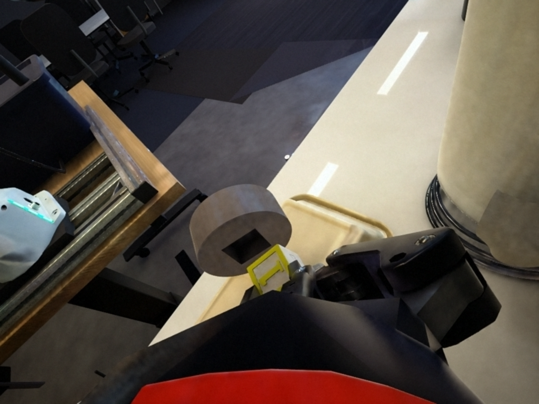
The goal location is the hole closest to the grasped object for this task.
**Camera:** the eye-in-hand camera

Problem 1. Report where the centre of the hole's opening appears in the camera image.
[247, 247]
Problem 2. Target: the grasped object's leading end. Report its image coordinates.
[273, 260]
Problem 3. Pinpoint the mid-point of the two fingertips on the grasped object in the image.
[279, 288]
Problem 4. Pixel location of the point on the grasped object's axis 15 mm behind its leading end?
[282, 278]
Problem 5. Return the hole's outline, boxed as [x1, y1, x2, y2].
[221, 228, 271, 264]
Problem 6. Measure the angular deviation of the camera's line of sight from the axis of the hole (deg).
56.4 deg
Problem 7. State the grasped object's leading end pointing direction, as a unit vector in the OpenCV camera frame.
[-0.41, -0.67, 0.62]
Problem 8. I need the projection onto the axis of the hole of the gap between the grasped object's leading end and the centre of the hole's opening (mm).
26.0 mm
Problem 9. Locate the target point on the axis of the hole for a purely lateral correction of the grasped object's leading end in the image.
[259, 274]
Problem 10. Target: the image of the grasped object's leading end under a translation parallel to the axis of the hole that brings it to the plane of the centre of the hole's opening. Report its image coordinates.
[260, 234]
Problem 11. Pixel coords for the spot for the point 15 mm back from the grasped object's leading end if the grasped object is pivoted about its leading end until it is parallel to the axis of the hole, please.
[281, 278]
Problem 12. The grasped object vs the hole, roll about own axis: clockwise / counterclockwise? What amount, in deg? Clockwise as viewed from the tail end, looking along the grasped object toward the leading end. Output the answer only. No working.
counterclockwise, 10.9 deg
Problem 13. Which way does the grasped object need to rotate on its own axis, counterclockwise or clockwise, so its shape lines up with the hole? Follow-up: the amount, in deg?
clockwise, 10.9 deg
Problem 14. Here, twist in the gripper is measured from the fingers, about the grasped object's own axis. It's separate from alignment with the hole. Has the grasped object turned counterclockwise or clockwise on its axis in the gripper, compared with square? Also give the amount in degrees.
counterclockwise, 14.1 deg
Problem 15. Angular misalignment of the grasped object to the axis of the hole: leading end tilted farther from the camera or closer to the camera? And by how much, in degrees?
closer, 2.3 deg
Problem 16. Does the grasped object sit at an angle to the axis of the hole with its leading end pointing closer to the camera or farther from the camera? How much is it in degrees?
closer, 2.3 deg
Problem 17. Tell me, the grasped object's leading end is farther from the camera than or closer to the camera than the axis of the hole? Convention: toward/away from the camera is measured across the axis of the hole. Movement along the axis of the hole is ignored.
closer
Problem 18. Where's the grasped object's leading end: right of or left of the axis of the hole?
right
